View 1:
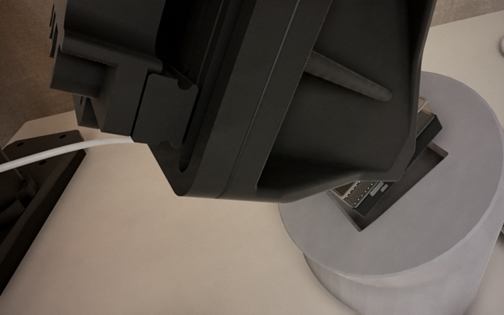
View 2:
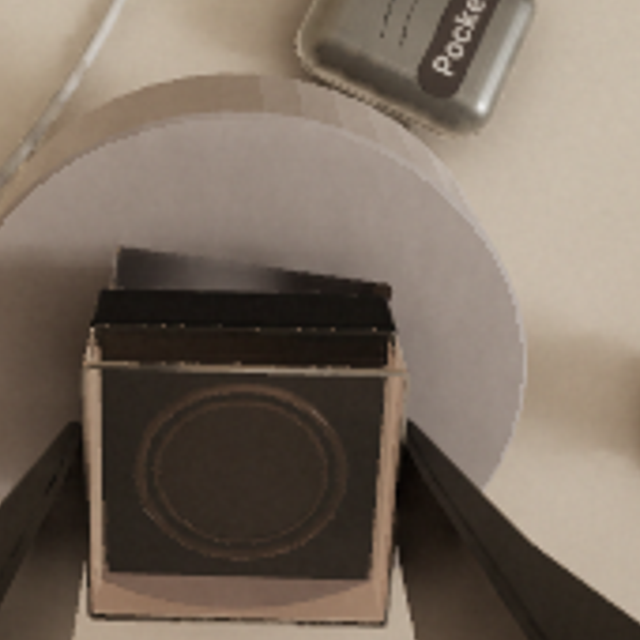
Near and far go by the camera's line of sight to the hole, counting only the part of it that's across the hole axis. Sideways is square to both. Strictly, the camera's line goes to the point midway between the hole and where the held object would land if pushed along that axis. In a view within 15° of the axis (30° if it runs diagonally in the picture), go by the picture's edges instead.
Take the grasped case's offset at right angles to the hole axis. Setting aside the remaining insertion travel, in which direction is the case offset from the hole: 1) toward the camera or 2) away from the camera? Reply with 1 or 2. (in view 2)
1
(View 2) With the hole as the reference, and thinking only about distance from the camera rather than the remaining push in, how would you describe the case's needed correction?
Further from the camera
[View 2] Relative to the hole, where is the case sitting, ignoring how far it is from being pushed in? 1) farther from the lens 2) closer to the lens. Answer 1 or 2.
2
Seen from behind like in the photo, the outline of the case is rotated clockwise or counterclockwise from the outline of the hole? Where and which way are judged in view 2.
counterclockwise
